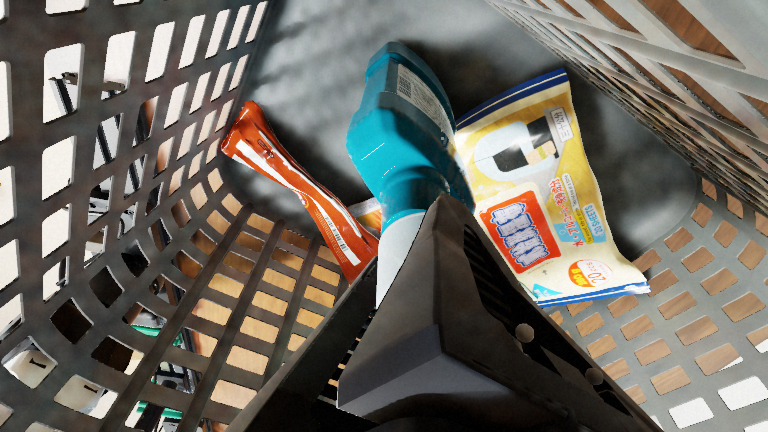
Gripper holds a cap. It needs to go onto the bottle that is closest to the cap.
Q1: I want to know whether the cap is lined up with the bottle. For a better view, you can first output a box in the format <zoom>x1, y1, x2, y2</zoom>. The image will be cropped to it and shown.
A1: <zoom>310, 140, 480, 310</zoom>
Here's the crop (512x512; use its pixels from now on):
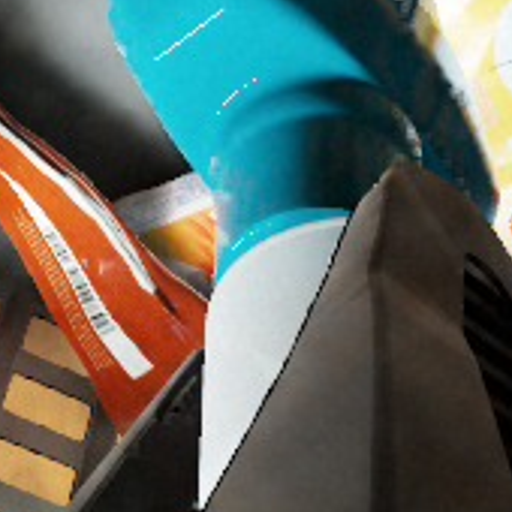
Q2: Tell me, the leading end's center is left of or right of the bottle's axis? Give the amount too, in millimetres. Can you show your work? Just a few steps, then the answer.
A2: Leading end at (345, 319), bottle at (318, 297)
Gap along the axis ≈ 3.6 mm
Pushed straight on, it lands at (344, 299)
Its miss has a component of 26.0 px right
Scale that way ≈ 8.3 px/mm
Offset = 26.0 / 8.3 = 3.1 mm
Answer: Right, 3.1 mm
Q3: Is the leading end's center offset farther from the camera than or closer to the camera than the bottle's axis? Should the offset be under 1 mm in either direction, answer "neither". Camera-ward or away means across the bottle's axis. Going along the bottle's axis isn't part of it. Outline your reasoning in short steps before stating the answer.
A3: Leading end at (345, 319), bottle at (318, 297)
Gap along the axis ≈ 3.6 mm
Pushed straight on, it lands at (344, 299)
Its miss has a component of 2.5 px farther from the camera
Scale that way ≈ 6.21 px/mm
Offset = 2.5 / 6.21 = 0.4 mm
Answer: neither
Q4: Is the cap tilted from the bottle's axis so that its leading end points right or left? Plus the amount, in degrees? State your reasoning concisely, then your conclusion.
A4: Leading end at (345, 319)
10 mm back along its center line: (352, 384)
If it were straight, that would be at (349, 380)
The difference has a component of 3.6 px right
At about 9.04 px/mm, that's 3.6 / 9.04 = 0.4 mm
Its tail end leans asin(0.4 / 10) = 2° that way, so its leading end points left
Answer: Left, 2 deg
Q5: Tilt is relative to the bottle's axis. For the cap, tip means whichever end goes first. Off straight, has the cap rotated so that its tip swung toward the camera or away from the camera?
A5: Toward the camera
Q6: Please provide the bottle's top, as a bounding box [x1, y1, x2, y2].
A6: [212, 212, 426, 373]
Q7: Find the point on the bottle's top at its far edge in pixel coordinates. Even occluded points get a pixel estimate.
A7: (322, 373)
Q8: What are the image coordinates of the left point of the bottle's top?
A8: (212, 301)
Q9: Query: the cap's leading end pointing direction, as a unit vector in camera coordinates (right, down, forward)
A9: [0.01, -0.66, 0.75]
